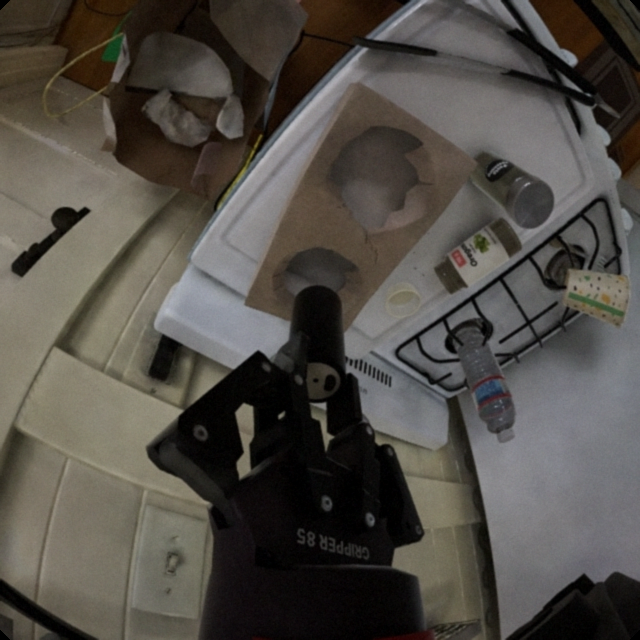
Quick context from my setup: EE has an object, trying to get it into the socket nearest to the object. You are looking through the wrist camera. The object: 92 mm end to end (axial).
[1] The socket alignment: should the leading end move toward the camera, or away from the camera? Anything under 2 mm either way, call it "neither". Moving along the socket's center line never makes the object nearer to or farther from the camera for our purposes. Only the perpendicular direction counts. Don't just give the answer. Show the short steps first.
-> Leading end at (317, 306), socket at (317, 286)
Gap along the axis ≈ 26.5 mm
Pushed straight in, it lands at (317, 286)
Its miss has a component of 0.9 px away from the camera
Scale that way ≈ 0.88 px/mm
Offset = 0.9 / 0.88 = 1.0 mm
Final answer: neither
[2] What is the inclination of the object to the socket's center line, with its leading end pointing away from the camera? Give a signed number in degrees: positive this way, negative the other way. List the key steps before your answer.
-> If it were straight, the object would be seen about 42° from end-on
It's seen about 29° from end-on
Its rear end leans 42 - 29 = 13° toward the camera, so its leading end points away from the camera
Final answer: 13
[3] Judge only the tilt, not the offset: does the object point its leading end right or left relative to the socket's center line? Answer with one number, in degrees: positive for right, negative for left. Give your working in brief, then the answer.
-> Leading end at (317, 306)
50 mm back along its center line: (316, 341)
If it were straight, that would be at (317, 353)
The difference has a component of 1.2 px left
At about 1.42 px/mm, that's 1.2 / 1.42 = 0.8 mm
Its rear end leans asin(0.8 / 50) = 1° that way, so its leading end points right
Final answer: 1
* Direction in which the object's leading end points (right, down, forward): [0.01, -0.52, 0.86]
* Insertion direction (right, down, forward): [-0.01, -0.70, 0.71]
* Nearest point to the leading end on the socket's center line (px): (317, 305)
